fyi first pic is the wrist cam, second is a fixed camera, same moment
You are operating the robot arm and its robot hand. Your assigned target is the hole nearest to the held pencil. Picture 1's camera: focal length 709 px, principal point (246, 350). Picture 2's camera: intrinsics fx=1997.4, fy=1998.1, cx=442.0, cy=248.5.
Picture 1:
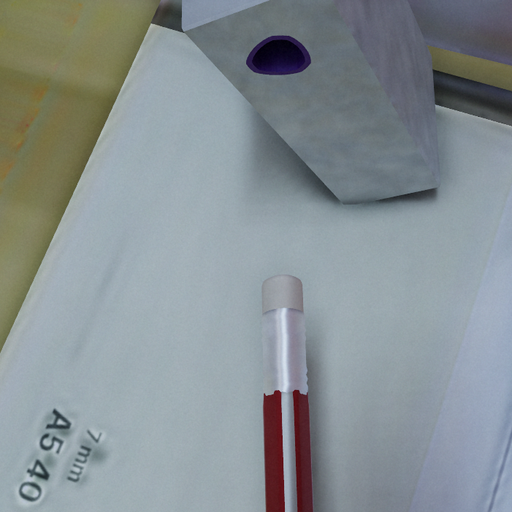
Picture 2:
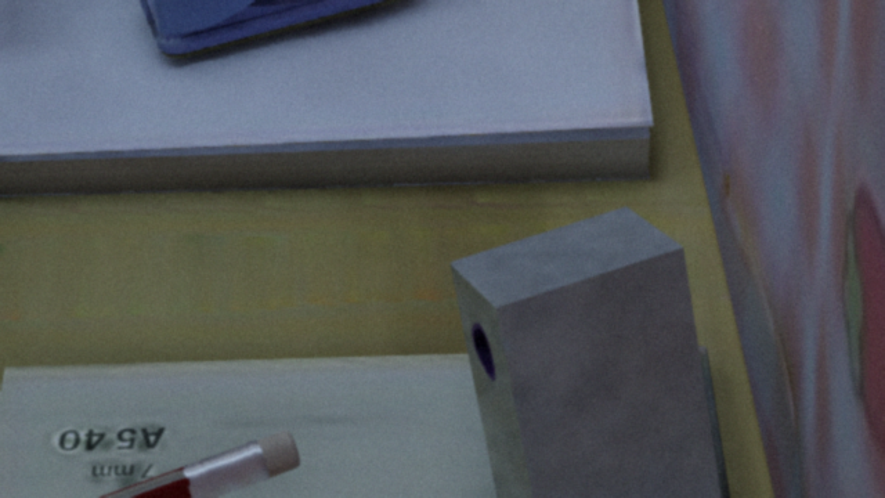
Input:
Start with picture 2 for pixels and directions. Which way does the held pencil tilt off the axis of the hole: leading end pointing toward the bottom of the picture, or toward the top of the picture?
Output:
up
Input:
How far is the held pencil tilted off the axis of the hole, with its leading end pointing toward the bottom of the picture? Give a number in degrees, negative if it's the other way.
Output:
-2
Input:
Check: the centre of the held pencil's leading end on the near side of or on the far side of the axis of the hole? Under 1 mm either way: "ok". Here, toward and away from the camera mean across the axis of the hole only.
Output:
far side
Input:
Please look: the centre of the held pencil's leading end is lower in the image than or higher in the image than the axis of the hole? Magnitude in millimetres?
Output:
5.4 mm lower
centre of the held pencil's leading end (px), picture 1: (282, 279)
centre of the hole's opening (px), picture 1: (278, 57)
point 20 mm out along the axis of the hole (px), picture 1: (280, 170)
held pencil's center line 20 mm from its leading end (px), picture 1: (286, 400)
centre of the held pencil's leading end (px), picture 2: (294, 446)
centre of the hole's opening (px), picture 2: (483, 350)
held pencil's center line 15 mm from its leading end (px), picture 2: (210, 477)
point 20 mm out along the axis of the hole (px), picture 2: (373, 386)
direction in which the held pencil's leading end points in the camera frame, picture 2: [0.92, -0.32, 0.23]
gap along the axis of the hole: 34.7 mm
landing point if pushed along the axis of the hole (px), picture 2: (484, 383)
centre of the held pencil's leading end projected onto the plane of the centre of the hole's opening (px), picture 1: (278, 89)
